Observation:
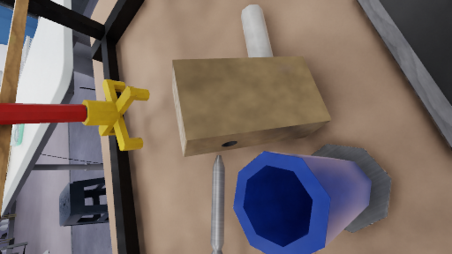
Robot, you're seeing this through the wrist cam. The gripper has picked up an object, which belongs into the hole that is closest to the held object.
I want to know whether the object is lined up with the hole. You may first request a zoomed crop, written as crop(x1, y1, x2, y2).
crop(150, 130, 250, 230)
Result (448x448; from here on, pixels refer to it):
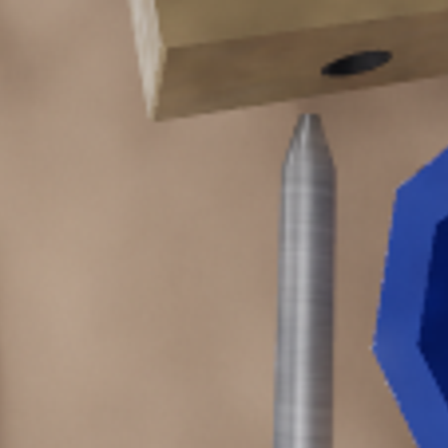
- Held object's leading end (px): (309, 115)
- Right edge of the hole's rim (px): (386, 56)
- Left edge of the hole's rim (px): (326, 71)
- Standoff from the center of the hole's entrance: 3 mm
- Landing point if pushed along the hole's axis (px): (304, 92)

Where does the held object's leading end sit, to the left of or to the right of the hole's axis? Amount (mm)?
Left, 7 mm

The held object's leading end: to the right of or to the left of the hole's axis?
Left

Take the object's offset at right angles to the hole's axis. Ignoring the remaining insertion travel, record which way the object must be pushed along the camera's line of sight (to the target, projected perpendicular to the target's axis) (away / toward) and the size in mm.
Toward, 7 mm

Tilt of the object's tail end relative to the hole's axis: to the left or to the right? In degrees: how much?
Left, 14°

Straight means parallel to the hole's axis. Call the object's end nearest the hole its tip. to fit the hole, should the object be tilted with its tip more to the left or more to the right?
left
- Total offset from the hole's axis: 10 mm
